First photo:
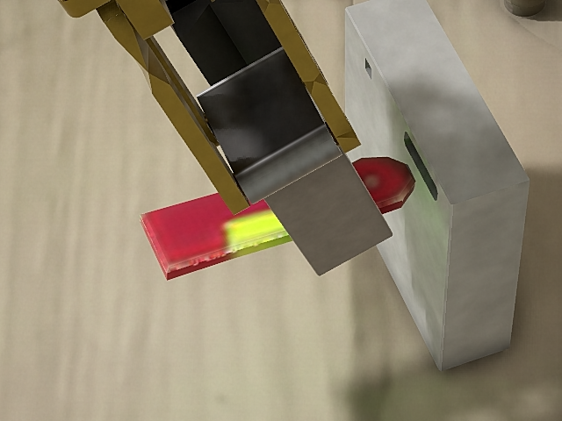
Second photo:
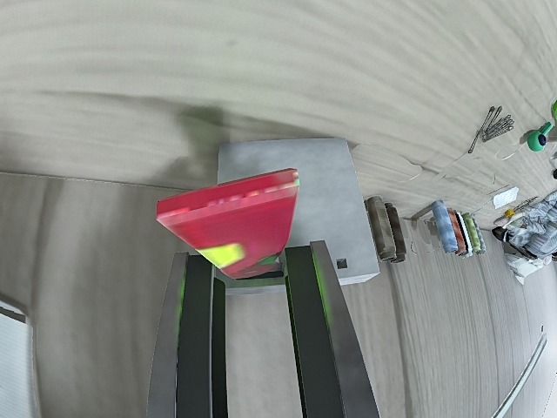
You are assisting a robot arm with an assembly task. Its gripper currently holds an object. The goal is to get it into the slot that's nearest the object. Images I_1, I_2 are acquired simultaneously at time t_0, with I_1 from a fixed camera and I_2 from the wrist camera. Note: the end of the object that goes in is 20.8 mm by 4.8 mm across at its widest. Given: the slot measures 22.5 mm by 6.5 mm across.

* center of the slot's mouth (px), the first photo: (420, 166)
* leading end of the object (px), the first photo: (412, 174)
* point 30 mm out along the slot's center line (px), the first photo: (314, 199)
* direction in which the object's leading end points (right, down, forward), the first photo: [0.93, -0.26, 0.24]
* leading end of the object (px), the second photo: (254, 270)
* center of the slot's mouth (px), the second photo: (259, 271)
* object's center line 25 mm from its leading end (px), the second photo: (249, 258)
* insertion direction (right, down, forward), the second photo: [-0.02, 0.44, 0.90]
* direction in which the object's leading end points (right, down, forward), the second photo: [-0.02, 0.39, 0.92]
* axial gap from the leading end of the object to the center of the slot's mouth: 3.4 mm
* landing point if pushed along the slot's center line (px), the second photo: (255, 272)
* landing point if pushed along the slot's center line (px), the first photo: (423, 171)

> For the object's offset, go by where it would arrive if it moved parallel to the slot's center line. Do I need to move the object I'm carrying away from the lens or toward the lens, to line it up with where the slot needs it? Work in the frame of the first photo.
I need to move it away from the lens.

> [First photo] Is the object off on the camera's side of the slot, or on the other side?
the camera's side

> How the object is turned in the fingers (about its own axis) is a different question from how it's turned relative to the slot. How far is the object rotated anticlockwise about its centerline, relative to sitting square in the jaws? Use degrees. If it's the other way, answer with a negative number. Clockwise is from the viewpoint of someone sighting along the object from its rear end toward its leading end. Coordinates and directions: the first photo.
10

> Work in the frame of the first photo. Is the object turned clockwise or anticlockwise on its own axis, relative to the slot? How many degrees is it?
11° anticlockwise

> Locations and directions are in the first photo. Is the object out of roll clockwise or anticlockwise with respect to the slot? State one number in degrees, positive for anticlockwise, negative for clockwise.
11

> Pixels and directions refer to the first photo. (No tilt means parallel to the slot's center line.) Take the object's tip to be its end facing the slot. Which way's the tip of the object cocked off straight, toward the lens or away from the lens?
Away

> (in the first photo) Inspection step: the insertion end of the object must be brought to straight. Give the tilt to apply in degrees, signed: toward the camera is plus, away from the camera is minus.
3°

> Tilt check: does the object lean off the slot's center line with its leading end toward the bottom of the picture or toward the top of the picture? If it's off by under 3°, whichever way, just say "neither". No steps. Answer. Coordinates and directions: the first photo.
neither

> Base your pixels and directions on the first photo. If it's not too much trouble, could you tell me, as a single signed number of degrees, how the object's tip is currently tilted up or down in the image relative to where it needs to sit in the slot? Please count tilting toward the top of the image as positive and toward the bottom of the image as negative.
-2°

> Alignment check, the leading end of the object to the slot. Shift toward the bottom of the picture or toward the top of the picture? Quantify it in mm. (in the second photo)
0.5 mm up

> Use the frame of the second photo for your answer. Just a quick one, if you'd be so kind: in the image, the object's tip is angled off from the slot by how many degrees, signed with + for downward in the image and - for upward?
-3°

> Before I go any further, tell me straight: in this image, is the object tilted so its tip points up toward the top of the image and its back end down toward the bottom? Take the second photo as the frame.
Yes
